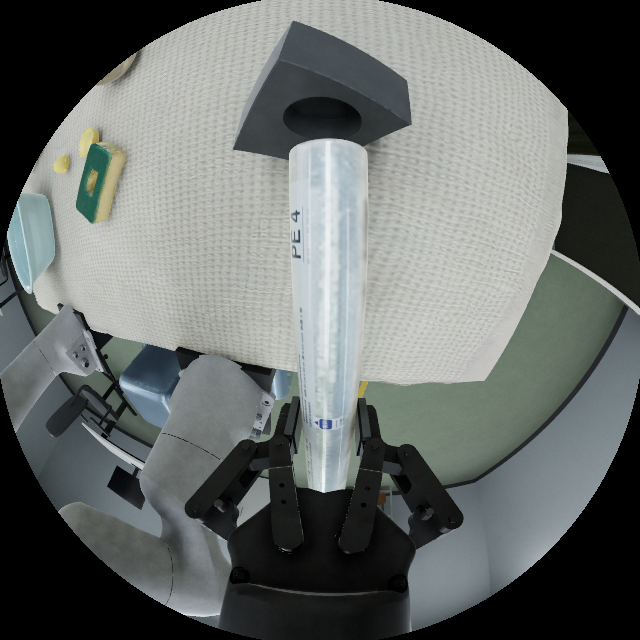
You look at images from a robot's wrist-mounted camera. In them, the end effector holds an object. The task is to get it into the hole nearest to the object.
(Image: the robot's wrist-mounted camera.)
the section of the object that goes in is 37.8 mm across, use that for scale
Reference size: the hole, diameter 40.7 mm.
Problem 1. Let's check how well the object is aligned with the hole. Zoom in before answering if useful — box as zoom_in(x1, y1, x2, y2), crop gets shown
zoom_in(230, 50, 620, 440)
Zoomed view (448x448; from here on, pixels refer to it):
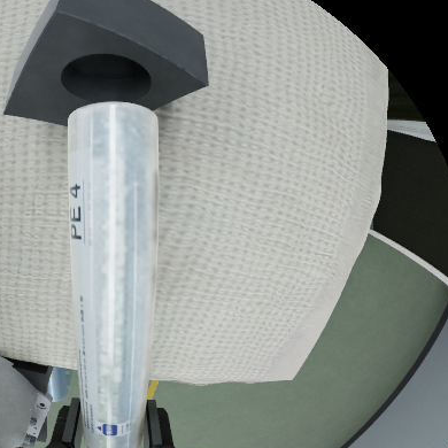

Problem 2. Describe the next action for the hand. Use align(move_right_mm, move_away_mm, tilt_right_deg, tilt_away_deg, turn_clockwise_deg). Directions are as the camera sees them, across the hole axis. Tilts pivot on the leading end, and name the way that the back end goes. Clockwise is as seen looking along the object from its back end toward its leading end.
align(-4.5, 0.4, -6, -9, 0)
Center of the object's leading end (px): (112, 117)
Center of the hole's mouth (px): (106, 81)
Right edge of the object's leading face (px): (156, 119)
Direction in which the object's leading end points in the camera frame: [-0.01, -0.93, -0.37]
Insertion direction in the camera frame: [0.08, -0.97, -0.22]

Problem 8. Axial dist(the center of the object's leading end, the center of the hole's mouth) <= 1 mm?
No
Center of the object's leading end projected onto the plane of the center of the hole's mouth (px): (116, 82)
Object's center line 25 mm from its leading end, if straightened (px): (107, 167)
